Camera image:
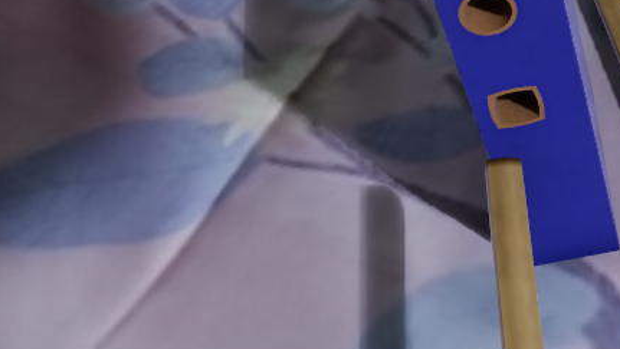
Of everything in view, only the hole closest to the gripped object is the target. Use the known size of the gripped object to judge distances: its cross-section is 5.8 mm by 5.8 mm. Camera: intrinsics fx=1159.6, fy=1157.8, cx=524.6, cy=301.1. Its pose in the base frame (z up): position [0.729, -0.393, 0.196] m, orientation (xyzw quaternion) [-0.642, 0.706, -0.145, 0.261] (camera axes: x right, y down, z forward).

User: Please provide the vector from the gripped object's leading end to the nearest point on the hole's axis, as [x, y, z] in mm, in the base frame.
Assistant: [0.2, -3.6, 3.2]

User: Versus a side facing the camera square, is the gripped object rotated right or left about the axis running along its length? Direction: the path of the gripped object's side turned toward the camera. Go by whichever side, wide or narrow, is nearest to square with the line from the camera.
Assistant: Right

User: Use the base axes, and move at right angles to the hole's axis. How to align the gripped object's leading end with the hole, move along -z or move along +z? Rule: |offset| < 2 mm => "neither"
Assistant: +z

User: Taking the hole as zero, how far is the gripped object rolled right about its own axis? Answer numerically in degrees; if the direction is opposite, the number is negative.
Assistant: 13.4

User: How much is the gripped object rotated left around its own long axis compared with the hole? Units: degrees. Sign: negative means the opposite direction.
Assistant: -13.4

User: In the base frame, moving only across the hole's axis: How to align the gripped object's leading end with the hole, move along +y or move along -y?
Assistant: -y

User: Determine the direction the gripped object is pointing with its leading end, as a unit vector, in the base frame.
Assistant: [1.00, 0.06, -0.03]

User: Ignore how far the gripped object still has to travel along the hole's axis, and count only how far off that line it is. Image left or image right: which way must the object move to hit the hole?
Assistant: Image right

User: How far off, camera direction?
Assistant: 3.6 mm too far from the camera.

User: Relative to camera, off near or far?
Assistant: Far

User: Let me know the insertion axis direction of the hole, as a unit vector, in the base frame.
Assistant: [1.00, 0.06, 0.00]

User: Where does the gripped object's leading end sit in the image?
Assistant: (503, 166)

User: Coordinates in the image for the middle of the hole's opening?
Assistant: (516, 107)

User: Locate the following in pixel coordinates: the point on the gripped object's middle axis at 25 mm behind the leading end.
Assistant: (516, 293)

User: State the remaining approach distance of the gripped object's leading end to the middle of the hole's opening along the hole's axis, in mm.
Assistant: 8.9 mm

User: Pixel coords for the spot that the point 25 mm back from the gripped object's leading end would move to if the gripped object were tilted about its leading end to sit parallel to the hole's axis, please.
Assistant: (517, 296)

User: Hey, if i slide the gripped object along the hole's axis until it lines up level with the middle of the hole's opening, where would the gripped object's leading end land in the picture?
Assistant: (498, 125)
